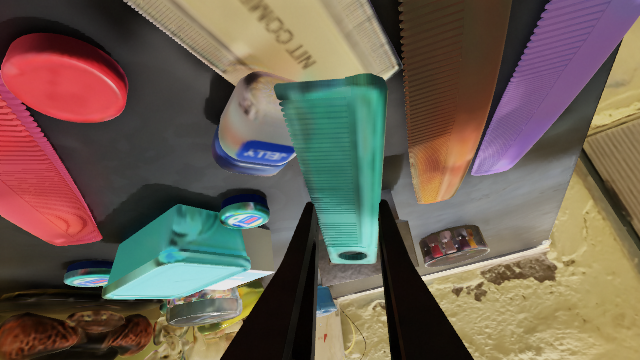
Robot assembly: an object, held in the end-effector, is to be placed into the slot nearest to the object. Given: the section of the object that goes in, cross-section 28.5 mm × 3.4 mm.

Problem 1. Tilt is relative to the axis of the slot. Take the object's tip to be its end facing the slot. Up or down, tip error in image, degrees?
Down 26°
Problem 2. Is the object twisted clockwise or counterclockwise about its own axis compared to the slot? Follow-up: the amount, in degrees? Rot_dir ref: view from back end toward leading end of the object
12° clockwise
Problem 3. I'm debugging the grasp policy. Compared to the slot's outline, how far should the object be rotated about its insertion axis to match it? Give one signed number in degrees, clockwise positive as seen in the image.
-12°
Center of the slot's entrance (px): x=349, y=258
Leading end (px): x=353, y=261
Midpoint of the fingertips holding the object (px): x=346, y=206
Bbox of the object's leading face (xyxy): [332, 258, 375, 263]
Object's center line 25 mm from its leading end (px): x=351, y=248
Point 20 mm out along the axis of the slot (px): x=349, y=262
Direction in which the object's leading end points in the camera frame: [0.14, 0.52, 0.84]
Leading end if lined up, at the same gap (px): x=349, y=261
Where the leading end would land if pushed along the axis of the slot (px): x=352, y=257
